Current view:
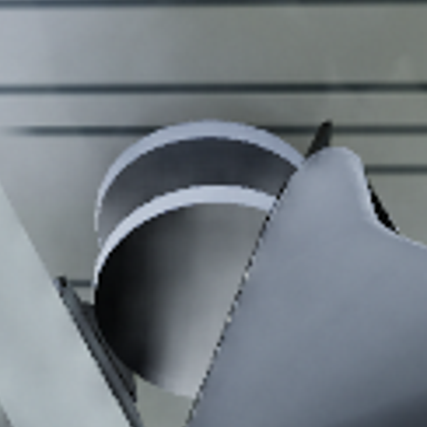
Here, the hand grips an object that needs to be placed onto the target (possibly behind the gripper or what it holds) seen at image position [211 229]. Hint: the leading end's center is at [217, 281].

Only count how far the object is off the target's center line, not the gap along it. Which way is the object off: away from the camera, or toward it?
toward
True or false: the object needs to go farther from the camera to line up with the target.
True
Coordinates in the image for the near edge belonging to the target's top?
[213, 135]
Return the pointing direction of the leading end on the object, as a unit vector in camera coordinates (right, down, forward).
[0.07, -0.56, 0.83]
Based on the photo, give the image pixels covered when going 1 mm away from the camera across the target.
9.0
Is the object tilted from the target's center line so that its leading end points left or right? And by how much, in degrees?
Left, 0.5°
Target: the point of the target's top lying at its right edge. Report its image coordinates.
[329, 232]
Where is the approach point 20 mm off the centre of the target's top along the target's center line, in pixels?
[207, 392]
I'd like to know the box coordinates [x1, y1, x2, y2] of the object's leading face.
[95, 179, 339, 376]
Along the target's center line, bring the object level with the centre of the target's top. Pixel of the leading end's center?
[218, 207]
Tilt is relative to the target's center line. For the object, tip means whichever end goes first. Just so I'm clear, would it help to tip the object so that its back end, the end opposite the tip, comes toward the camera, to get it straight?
No
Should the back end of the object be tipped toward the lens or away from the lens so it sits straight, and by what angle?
Away from the lens, 5.0°
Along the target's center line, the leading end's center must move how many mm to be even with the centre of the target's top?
9.7 mm
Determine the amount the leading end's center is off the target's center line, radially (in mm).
2.5 mm
